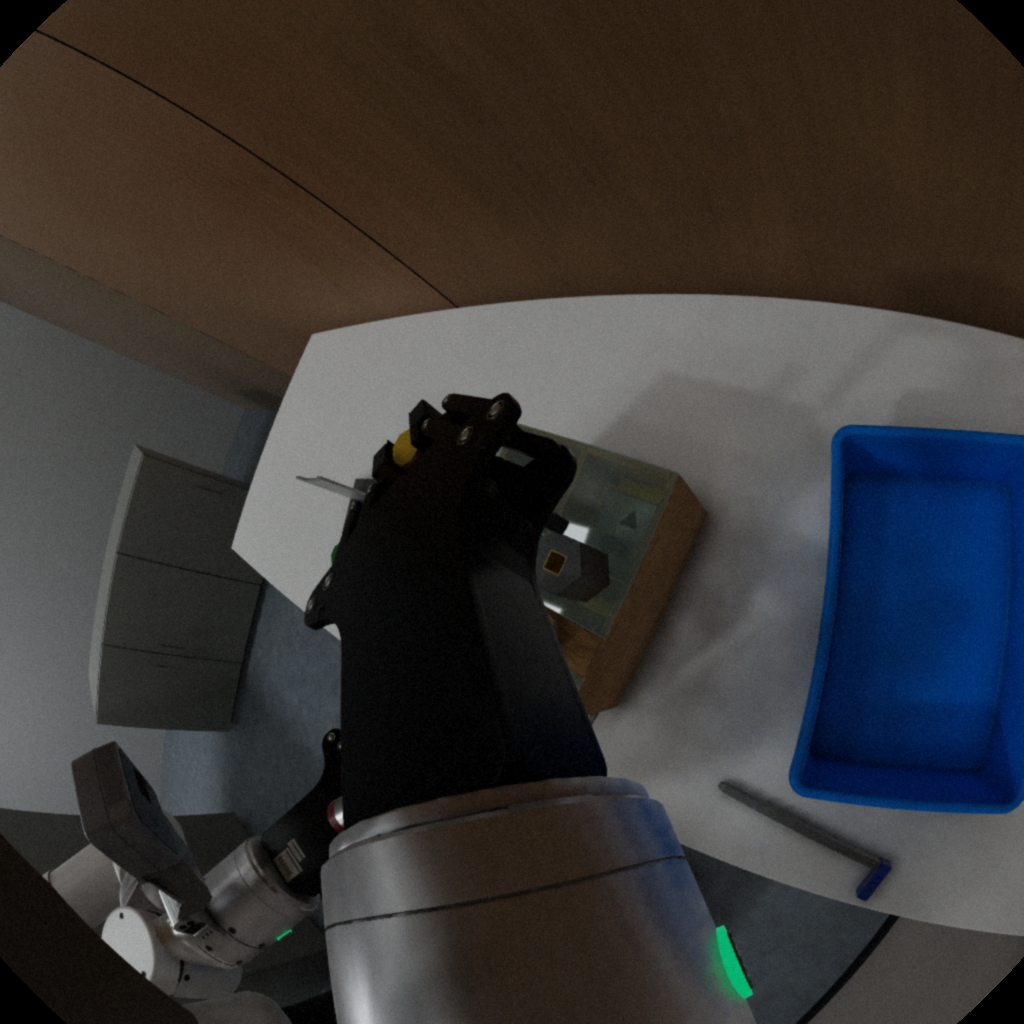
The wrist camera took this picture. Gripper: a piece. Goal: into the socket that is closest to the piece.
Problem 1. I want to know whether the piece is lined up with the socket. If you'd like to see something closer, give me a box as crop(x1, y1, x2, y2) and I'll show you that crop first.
crop(520, 460, 650, 590)
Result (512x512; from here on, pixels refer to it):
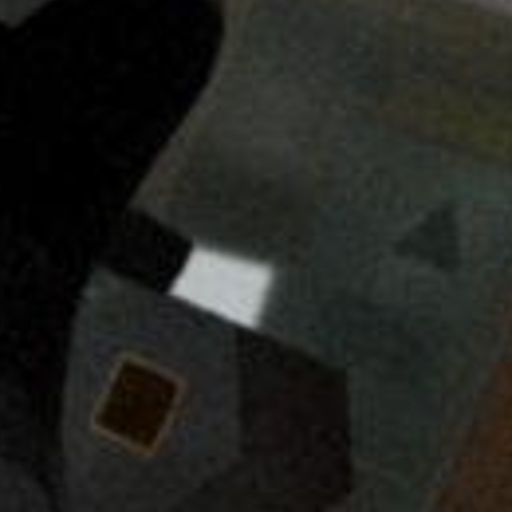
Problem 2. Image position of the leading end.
[165, 260]
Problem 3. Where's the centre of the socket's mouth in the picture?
[137, 404]
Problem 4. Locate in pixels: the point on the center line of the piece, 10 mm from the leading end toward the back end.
[131, 243]
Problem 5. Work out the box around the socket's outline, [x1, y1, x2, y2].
[93, 356, 182, 452]
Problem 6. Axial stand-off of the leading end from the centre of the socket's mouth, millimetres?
8.6 mm
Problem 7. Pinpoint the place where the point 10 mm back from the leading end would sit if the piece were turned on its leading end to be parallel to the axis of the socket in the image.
[131, 243]
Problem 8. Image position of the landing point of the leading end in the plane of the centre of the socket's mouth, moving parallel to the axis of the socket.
[192, 273]
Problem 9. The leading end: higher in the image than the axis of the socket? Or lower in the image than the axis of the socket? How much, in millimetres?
Higher, 20.8 mm
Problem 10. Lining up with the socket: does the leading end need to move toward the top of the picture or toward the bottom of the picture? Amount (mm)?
Down, 20.8 mm
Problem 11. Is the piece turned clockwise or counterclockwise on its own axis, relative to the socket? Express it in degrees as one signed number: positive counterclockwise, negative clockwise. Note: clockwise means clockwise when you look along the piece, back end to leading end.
-6
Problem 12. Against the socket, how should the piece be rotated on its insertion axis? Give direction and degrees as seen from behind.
Anticlockwise 6°
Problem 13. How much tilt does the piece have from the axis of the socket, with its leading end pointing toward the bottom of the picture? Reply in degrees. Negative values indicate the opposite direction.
+1
